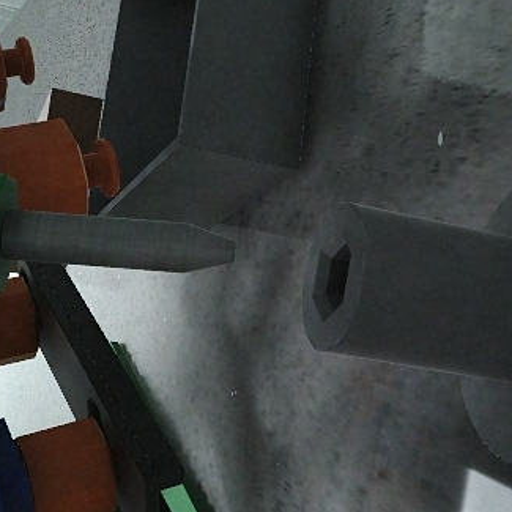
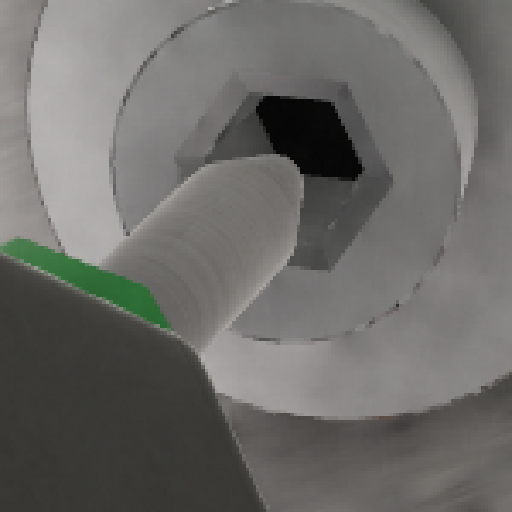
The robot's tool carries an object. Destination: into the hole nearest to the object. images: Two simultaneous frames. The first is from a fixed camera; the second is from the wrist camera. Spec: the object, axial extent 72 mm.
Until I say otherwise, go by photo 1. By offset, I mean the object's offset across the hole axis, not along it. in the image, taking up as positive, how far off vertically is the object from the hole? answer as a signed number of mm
+0.8 mm
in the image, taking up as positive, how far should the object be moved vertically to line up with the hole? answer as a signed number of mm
-0.8 mm
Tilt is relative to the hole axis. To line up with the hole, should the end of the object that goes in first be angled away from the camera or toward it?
away
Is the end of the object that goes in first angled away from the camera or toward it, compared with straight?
toward
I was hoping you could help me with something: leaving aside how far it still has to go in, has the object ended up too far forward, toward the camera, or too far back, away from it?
forward
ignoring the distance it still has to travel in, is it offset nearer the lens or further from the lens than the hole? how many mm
nearer the lens, 1.8 mm
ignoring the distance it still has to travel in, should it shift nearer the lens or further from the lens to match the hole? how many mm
further from the lens, 1.8 mm
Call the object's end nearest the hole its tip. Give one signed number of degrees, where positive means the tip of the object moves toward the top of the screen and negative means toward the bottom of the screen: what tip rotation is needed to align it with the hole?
-6
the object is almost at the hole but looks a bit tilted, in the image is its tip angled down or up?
its tip is angled up.
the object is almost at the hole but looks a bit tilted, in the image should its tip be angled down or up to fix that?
its tip should be angled down.
